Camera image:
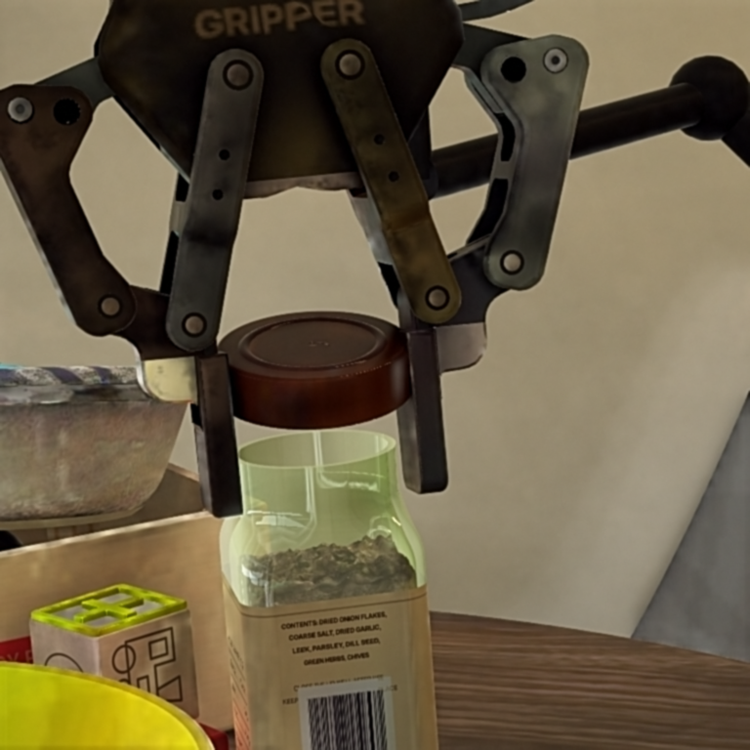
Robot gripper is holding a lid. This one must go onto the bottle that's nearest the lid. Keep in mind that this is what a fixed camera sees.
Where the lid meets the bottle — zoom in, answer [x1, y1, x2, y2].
[140, 170, 510, 540]
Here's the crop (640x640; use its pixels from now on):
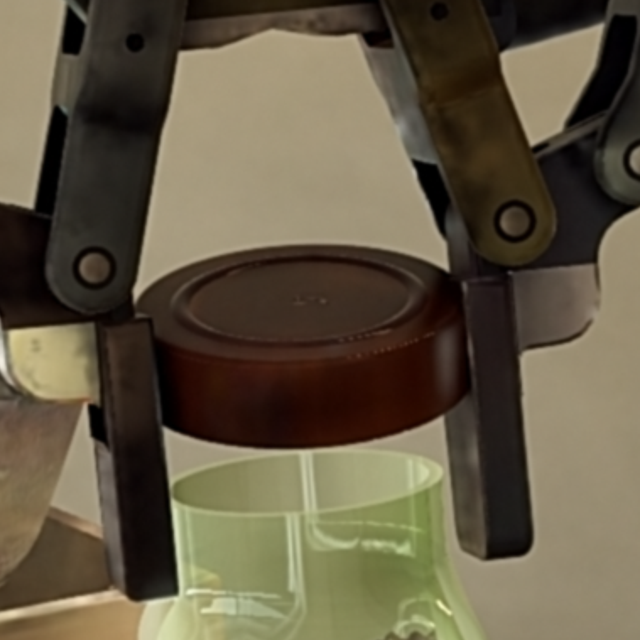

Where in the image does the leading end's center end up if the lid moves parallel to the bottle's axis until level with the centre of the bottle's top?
[309, 467]

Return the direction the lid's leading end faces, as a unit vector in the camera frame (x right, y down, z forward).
[0.04, 0.93, 0.37]

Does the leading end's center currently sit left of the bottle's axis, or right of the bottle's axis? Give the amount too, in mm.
1.6 mm right

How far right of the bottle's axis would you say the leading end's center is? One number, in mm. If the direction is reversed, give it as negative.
1.6

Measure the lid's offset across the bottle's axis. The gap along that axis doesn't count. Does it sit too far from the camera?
Yes.

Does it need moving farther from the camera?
No.

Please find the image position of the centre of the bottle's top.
[298, 481]

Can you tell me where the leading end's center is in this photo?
[303, 384]

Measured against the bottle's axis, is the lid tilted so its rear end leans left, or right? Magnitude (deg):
1° right

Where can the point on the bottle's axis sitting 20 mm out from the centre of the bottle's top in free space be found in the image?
[287, 334]

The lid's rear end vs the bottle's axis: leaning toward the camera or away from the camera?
Toward

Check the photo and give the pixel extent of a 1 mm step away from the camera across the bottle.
1.7

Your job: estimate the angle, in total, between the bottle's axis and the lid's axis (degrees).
11
